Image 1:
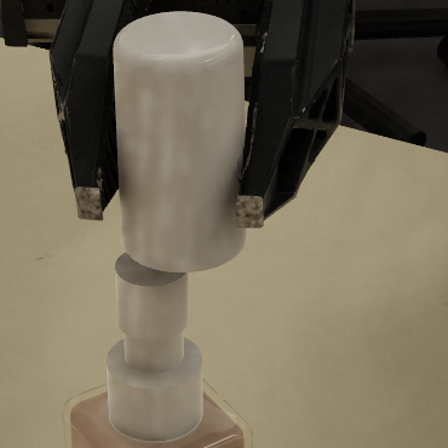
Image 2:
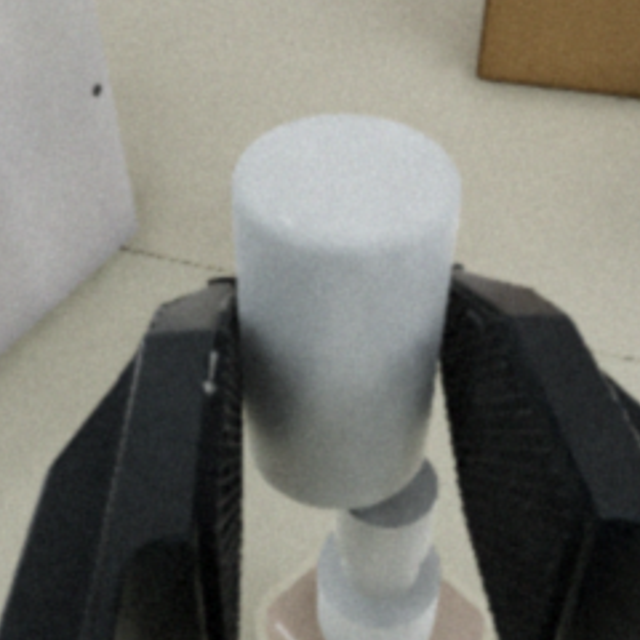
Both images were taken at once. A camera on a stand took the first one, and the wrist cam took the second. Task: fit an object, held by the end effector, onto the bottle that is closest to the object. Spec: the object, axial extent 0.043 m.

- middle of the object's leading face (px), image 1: (184, 238)
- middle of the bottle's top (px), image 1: (151, 261)
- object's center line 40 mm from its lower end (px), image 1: (178, 47)
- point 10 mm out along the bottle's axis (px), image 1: (150, 218)
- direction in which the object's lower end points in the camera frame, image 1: [0.02, 0.83, 0.56]
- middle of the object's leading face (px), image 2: (336, 433)
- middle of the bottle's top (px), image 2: (387, 478)
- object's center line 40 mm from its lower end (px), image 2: (346, 186)
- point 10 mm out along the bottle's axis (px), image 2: (391, 432)
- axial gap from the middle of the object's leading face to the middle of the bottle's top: 0.75 cm
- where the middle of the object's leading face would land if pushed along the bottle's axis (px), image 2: (336, 466)
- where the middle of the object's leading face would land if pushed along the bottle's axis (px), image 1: (184, 271)
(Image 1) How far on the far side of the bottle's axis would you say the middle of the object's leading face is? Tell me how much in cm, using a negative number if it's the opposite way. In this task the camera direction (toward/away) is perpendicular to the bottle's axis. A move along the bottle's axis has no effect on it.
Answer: -0.35
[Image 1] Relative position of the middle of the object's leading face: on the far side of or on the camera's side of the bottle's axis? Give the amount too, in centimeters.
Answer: camera's side, 0.35 cm
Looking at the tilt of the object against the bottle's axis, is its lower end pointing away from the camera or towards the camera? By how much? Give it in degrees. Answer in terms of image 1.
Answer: 0°
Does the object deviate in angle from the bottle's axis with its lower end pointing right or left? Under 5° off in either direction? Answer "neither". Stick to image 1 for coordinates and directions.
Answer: neither
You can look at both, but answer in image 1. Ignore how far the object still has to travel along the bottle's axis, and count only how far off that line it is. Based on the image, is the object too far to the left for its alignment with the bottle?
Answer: No
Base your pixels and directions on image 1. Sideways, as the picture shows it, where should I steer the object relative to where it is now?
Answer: Further left
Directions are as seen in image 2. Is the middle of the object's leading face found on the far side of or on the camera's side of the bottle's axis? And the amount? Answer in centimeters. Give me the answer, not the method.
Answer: far side, 0.14 cm
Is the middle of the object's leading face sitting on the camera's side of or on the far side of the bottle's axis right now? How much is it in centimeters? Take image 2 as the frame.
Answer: far side, 0.14 cm
